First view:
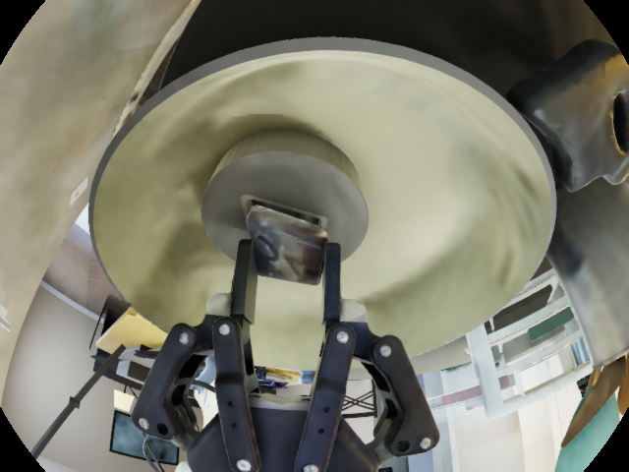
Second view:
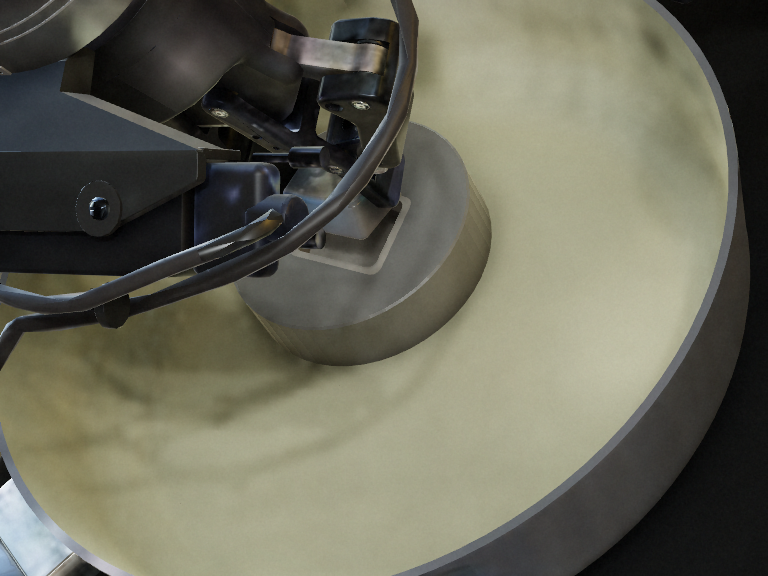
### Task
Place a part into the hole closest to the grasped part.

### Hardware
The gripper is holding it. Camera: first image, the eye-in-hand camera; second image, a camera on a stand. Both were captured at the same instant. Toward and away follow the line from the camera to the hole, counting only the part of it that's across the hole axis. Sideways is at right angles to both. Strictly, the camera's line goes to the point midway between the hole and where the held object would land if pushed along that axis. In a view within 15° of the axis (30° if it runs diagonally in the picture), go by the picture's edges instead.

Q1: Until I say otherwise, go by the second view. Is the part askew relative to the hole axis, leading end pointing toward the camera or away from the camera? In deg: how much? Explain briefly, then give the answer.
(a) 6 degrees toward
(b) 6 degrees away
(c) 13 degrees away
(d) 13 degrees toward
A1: If it were straight, the part would be seen about 45° from end-on
It's seen about 58° from end-on
Its tail end leans 58 - 45 = 13° away from the camera, so its leading end points toward the camera
Answer: d
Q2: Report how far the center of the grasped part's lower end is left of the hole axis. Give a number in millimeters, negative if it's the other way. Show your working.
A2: Leading end at (344, 206), hole at (346, 219)
Gap along the axis ≈ 8.0 mm
Pushed straight in, it lands at (353, 219)
Its miss has a component of 5.9 px right
Scale that way ≈ 2.67 px/mm
Offset = 5.9 / 2.67 = 2.2 mm
Answer: -2.2
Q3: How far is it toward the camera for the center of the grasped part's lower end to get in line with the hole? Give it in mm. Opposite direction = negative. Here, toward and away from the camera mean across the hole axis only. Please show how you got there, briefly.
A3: The second view: leading end at (344, 206), hole at (346, 219)
The first view: leading end at (287, 239), hole at (282, 228)
Let g be the gap along the axis, d the offset away from the second view's camera, and s the offset to the right in the second view
s ≈ 2.2 mm
In the second view it looks 4.2 mm out along the axis: 0.7 g + 0.72 d = 4.2
In the first view it looks 5.4 mm out along the axis: 0.72 g - 0.44 d - 0.54 s = 5.4
Solving: g = 8.0 mm, d = -1.9 mm
Answer: -1.9
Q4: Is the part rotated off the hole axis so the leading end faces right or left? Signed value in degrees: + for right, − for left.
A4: -13
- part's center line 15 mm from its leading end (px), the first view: (285, 254)
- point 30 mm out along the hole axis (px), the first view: (278, 272)
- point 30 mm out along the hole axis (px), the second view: (314, 170)
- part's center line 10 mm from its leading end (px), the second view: (337, 184)
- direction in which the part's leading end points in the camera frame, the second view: [0.24, 0.78, 0.57]
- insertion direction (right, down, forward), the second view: [0.37, 0.56, 0.75]
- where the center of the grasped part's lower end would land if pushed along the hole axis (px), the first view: (288, 228)
